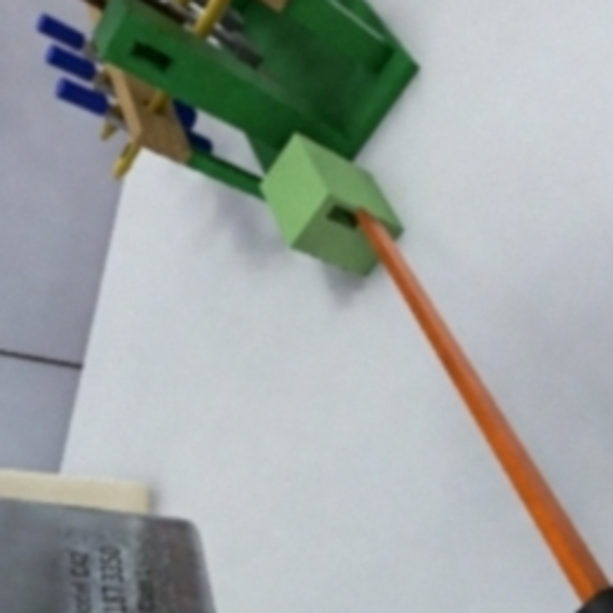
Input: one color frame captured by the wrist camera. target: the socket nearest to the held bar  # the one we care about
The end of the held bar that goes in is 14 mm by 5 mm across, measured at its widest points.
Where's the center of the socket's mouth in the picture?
(344, 217)
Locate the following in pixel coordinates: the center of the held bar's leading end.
(362, 209)
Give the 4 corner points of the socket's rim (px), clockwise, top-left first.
(335, 203), (363, 217), (353, 230), (324, 217)
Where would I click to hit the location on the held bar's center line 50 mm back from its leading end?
(389, 253)
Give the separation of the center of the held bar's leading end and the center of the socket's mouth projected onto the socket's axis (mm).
1 mm
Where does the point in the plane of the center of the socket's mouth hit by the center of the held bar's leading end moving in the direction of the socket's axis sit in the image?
(361, 207)
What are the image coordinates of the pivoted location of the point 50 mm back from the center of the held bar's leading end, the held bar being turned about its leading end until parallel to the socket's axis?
(398, 271)
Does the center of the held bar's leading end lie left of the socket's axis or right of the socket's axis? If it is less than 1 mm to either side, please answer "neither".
Right
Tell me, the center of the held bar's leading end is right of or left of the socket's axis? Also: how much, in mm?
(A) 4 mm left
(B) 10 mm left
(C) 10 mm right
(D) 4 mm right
C
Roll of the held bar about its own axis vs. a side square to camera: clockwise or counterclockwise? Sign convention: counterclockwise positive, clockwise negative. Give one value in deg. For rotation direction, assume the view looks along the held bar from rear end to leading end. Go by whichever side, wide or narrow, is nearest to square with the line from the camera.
21
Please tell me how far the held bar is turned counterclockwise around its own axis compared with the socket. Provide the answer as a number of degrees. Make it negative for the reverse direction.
-8
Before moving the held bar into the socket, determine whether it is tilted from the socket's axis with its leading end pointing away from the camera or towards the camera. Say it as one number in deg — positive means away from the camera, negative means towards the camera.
14
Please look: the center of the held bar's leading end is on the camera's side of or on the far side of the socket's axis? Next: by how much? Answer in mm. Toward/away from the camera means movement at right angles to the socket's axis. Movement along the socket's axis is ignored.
Camera's side, 1 mm
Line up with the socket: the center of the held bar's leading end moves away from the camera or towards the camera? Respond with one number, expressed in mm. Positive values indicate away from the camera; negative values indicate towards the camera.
1
